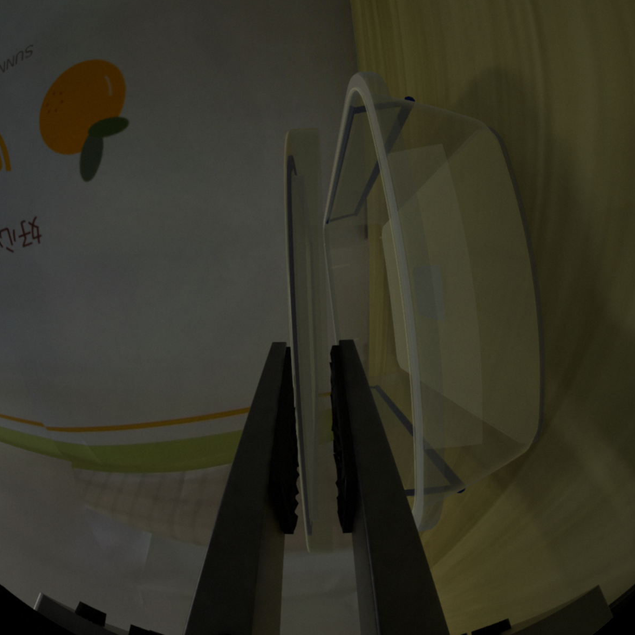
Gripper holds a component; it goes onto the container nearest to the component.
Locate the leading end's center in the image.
(322, 334)

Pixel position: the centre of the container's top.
(346, 303)

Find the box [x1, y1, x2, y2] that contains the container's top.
[321, 32, 421, 564]

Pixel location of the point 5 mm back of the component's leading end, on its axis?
(313, 334)

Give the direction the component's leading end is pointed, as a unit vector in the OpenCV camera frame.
[1.00, -0.04, 0.00]

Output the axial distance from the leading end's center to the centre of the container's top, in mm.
15 mm

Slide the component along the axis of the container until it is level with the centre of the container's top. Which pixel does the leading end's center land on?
(350, 330)

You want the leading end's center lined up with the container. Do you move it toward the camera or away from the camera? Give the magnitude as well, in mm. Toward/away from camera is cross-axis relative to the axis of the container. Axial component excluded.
Unclear from this view: somewhere between 12 mm toward and 6 mm away. A closer look or another angle would help.

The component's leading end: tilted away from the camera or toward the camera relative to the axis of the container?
toward

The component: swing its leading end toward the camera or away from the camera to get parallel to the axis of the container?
away

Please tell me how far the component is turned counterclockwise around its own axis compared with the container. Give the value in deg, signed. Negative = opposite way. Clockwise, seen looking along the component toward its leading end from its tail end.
-5

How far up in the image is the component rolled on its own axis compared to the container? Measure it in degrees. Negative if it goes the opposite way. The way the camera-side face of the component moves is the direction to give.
-5

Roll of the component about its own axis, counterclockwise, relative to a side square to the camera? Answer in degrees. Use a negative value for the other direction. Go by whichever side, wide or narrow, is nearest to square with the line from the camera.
-10

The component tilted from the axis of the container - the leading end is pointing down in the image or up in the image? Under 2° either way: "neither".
down

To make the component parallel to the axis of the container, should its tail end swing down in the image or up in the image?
down

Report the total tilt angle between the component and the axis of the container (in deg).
5°
